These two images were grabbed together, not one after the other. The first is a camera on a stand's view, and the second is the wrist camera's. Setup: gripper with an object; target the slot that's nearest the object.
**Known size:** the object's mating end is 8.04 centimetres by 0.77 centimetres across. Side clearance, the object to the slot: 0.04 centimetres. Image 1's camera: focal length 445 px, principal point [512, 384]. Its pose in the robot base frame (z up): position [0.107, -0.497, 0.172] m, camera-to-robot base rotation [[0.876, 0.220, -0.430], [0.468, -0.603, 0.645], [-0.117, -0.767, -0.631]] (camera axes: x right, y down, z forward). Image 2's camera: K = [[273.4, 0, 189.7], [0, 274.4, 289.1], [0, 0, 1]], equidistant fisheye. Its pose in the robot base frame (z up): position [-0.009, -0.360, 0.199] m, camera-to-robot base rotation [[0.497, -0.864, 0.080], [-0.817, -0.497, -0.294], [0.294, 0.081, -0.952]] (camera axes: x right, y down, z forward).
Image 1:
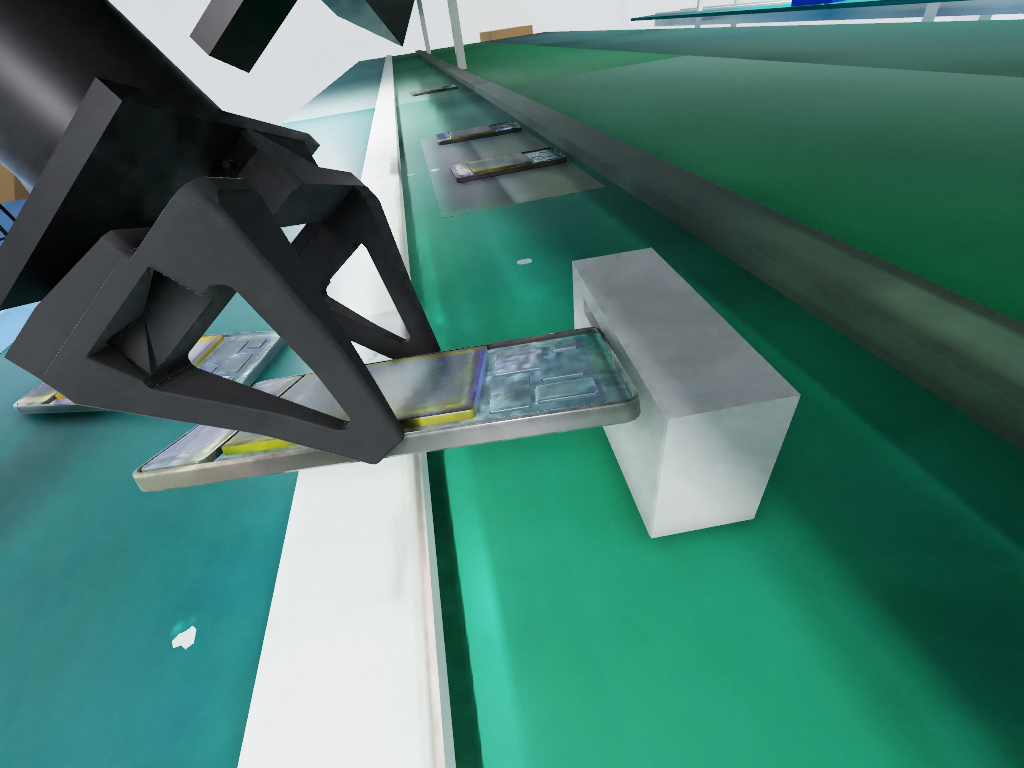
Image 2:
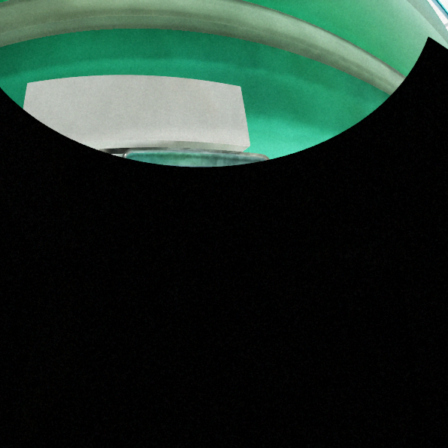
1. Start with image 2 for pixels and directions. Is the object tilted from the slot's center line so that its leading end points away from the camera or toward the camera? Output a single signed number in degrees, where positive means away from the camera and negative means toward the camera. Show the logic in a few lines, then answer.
If it were straight, the object would be seen about 67° from end-on
It's seen about 68° from end-on
Its rear end leans 68 - 67 = 1° away from the camera, so its leading end points toward the camera
Answer: -1
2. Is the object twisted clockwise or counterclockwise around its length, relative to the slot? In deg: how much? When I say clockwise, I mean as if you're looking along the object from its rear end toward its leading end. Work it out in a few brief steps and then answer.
Across its leading end, its midline runs from [126, 150] to [266, 156]
Matched to the slot, that would run from [125, 142] to [259, 162]
So it's rolled about 16° counterclockwise
Answer: Counterclockwise, 16°
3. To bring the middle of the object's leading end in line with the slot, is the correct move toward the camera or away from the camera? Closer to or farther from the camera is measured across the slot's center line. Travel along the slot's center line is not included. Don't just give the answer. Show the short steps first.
Image 2: leading end at [197, 150], slot at [138, 150]
Image 1: leading end at [617, 363], slot at [606, 347]
Let g be the gap along the axis, d the offset away from image 2's camera, and s the offset to the right in image 2
s ≈ 32.1 mm
In image 2 it looks 1.1 mm out along the axis: 0.92 g + 0.4 d - 0.04 s = 1.1
In image 1 it looks 6.7 mm across the axis (down is positive): 0.92 d + 0.39 s = 6.7
Solving: g = 5.3 mm, d = -6.3 mm
Answer: Away
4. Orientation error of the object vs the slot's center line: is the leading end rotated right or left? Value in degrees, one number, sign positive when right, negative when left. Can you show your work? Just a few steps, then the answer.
Leading end at [197, 150]
10 mm back along its center line: [196, 167]
If it were straight, that would be at [198, 167]
The difference has a component of 2.1 px left
At about 1.88 px/mm, that's 2.1 / 1.88 = 1.1 mm
Its rear end leans asin(1.1 / 10) = 6° that way, so its leading end points right
Answer: 6
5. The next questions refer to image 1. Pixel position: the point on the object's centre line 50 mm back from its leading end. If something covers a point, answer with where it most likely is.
[487, 383]
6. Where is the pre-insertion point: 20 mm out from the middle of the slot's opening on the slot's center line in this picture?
[563, 355]
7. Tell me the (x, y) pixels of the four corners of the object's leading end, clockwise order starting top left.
[599, 326], [642, 396], [643, 419], [601, 342]
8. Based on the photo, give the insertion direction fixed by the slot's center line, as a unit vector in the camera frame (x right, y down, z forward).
[0.98, -0.18, 0.03]
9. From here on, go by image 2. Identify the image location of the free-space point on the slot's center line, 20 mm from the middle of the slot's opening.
[139, 183]
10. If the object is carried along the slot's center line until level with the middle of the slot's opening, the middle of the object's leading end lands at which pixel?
[196, 141]
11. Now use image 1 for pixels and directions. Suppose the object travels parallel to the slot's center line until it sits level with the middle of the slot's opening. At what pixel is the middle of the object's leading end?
[631, 361]
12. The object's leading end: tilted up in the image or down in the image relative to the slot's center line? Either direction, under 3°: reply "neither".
neither
